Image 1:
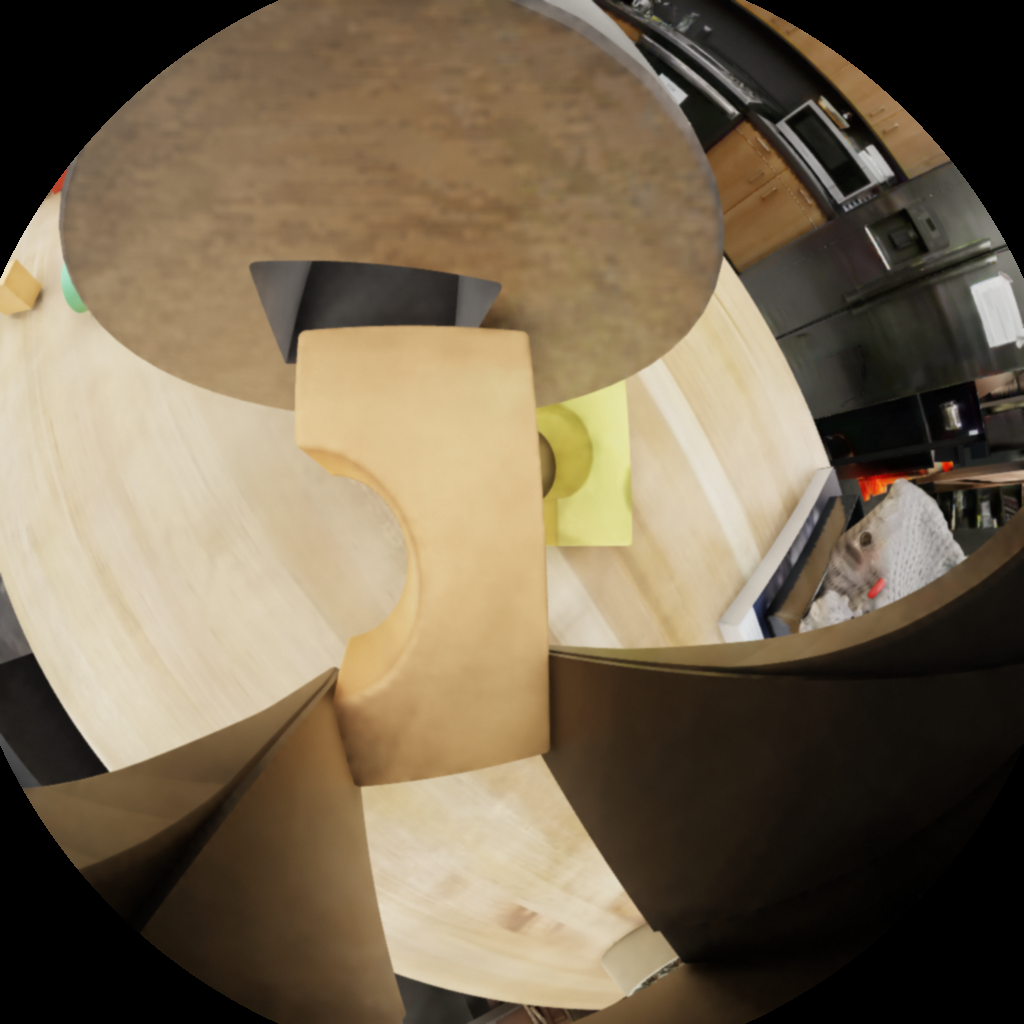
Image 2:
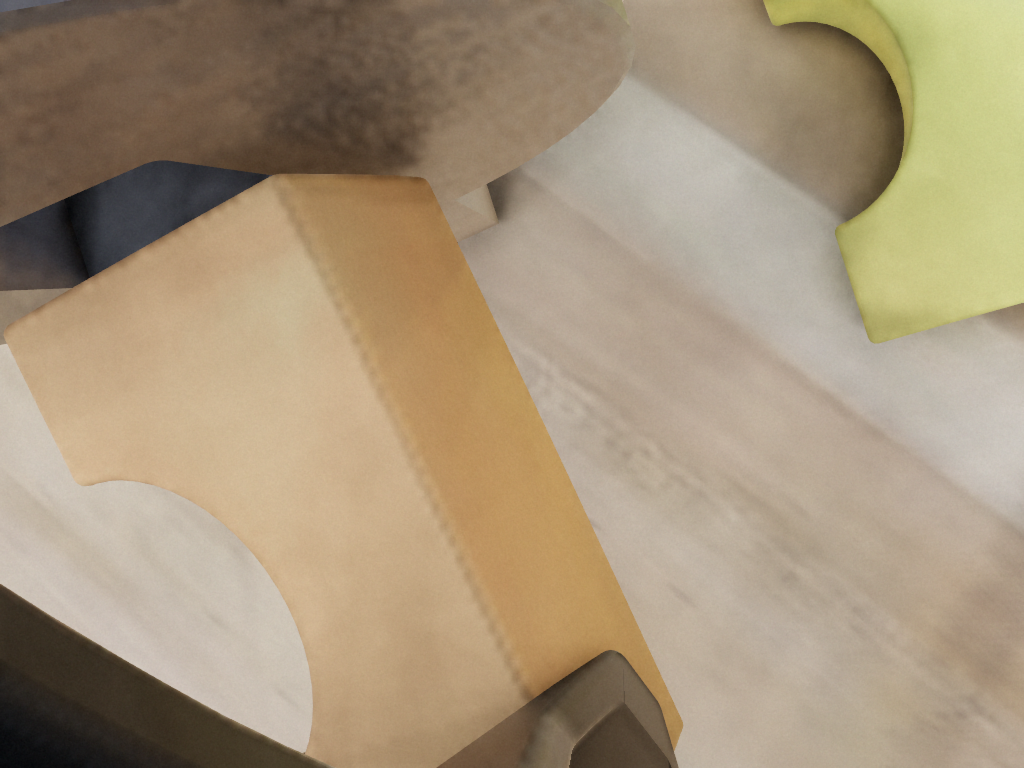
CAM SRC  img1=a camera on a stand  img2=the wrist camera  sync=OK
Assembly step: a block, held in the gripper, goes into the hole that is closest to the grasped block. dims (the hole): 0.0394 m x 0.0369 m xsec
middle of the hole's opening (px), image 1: (370, 326)
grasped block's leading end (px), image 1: (409, 361)
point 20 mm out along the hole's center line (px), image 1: (357, 428)
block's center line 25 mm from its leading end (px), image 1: (413, 485)
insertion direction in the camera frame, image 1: [0.00, -1.00, 0.07]
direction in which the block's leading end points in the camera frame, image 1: [-0.06, -1.00, -0.03]
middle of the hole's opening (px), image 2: (116, 236)
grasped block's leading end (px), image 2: (225, 240)
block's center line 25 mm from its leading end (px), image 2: (319, 438)
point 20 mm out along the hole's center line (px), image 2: (173, 408)
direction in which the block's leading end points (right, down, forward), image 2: [-0.42, -0.91, -0.06]
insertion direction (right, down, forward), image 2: [-0.30, -0.95, -0.02]
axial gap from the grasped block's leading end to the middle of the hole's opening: 3.3 mm
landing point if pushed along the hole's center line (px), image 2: (217, 212)
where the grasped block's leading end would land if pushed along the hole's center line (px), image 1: (411, 347)

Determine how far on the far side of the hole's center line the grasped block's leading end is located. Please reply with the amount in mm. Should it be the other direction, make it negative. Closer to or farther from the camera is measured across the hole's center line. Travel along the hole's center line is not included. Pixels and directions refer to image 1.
7.3

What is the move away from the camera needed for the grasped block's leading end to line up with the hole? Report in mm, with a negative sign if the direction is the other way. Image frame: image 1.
-7.3

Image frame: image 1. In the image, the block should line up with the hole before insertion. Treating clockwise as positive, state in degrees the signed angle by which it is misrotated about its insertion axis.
-2.4°

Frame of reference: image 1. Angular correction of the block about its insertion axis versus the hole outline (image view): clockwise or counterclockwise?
clockwise

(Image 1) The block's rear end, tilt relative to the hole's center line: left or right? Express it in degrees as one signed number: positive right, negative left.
5.7

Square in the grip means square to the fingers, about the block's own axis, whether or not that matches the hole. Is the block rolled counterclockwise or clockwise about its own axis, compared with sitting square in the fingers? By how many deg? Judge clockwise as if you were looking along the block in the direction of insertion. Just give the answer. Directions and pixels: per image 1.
counterclockwise, 2.8°

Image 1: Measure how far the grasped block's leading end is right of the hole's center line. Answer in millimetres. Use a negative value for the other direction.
8.5

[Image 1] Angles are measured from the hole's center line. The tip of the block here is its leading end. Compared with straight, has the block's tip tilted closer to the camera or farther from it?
Closer to the camera.
